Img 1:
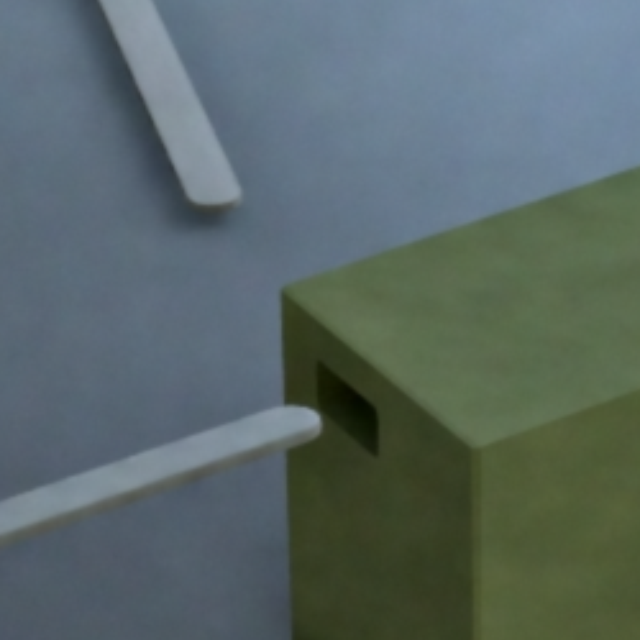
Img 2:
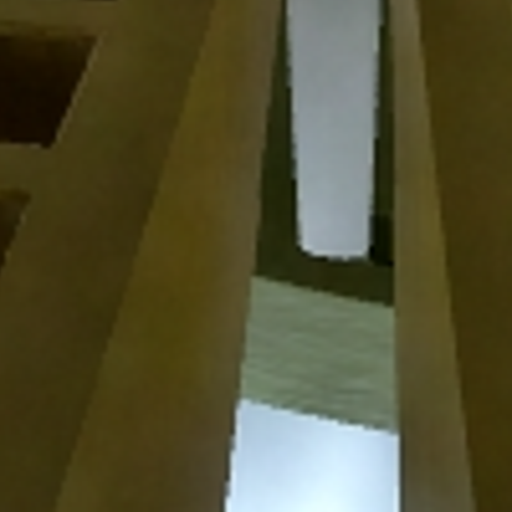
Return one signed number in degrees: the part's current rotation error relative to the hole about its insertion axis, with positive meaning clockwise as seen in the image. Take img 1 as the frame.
-9
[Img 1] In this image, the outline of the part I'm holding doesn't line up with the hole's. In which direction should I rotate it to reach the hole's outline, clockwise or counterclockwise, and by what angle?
Clockwise, 9°.
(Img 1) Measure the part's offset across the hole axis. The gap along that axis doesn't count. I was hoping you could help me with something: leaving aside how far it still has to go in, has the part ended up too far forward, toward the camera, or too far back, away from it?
forward
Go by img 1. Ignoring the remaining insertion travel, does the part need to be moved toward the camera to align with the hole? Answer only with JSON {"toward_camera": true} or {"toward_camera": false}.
{"toward_camera": false}
